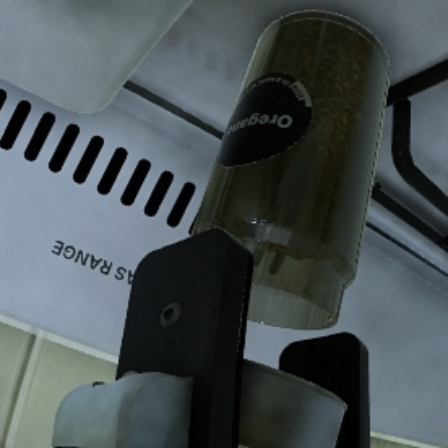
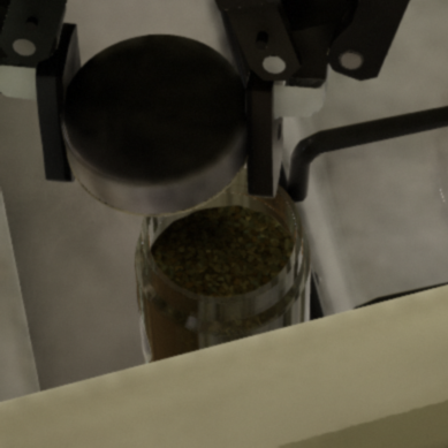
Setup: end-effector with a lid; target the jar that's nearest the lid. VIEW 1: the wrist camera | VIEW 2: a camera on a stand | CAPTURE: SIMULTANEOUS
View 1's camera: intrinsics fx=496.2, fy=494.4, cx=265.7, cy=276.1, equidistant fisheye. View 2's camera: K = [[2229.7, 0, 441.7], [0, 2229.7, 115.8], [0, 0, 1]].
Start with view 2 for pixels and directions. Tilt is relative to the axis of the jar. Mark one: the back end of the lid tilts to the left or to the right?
left

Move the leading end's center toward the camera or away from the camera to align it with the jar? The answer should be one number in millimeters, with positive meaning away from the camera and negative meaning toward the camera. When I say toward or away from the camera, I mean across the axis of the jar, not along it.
-15

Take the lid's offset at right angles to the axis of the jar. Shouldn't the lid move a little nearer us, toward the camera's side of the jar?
Yes

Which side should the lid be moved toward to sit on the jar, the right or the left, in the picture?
right

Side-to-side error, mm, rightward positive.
-14 mm
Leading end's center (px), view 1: (239, 377)
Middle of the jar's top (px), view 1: (260, 306)
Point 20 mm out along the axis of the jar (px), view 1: (240, 381)
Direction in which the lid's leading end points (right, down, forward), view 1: [0.28, -0.89, 0.35]
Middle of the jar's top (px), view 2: (221, 232)
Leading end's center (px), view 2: (159, 138)
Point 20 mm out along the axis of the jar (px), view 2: (219, 189)
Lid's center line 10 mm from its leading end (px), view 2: (155, 116)
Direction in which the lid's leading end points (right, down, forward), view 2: [0.01, 0.56, 0.83]
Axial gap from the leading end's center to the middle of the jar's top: 21 mm
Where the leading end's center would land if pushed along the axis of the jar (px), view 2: (163, 184)
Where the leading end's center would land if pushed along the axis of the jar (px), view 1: (264, 283)
